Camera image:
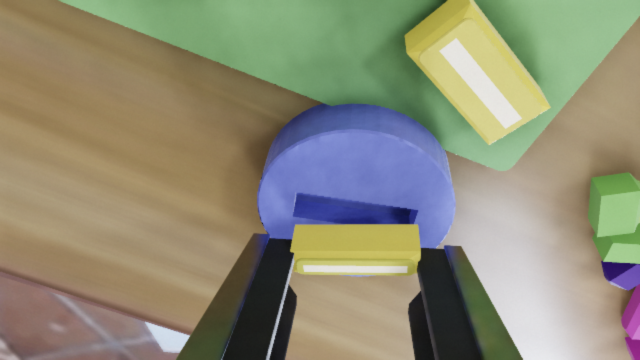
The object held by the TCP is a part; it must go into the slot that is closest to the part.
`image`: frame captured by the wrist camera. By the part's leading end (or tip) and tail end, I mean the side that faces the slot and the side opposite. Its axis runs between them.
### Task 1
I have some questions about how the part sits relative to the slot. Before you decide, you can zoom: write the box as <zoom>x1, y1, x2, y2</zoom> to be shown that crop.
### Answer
<zoom>230, 120, 470, 360</zoom>
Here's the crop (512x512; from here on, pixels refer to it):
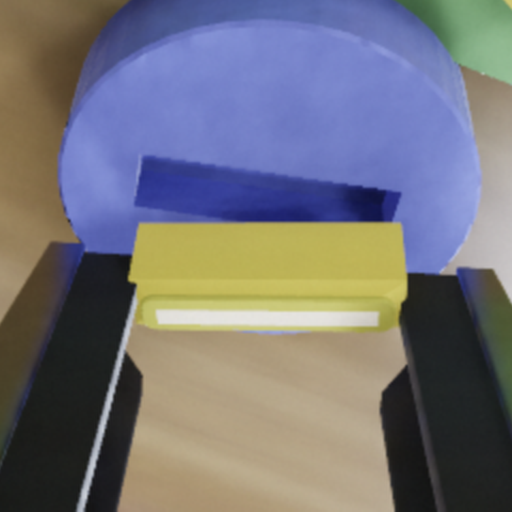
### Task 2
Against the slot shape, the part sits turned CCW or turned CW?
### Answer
CCW
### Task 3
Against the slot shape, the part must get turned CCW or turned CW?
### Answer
CW
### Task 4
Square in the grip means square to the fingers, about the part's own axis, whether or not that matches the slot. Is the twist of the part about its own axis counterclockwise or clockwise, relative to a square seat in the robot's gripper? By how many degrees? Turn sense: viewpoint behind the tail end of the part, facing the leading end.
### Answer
Counterclockwise, 5°
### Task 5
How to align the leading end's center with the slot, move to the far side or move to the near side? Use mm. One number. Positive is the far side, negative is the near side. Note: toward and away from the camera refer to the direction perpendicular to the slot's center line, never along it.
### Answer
-2.2
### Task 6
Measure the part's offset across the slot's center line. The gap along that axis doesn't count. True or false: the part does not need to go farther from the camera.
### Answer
True
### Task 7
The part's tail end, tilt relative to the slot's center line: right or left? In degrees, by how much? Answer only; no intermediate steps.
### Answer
0°
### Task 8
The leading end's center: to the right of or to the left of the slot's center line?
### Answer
Right
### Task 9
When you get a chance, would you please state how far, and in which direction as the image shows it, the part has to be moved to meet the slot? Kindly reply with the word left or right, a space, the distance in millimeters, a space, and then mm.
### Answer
left 0.8 mm
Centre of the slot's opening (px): [265, 199]
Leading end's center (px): [269, 246]
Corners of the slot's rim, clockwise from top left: [139, 154], [402, 192], [385, 242], [133, 205]
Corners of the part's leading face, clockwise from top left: [138, 223], [401, 222], [399, 268], [146, 267]
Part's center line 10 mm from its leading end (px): [266, 306]
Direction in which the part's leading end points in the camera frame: [0.09, -0.62, 0.78]
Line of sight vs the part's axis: 45°
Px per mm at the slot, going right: 7.9
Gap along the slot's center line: 6.1 mm
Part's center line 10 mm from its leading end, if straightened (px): [267, 307]
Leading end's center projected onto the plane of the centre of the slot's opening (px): [270, 212]
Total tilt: 1°
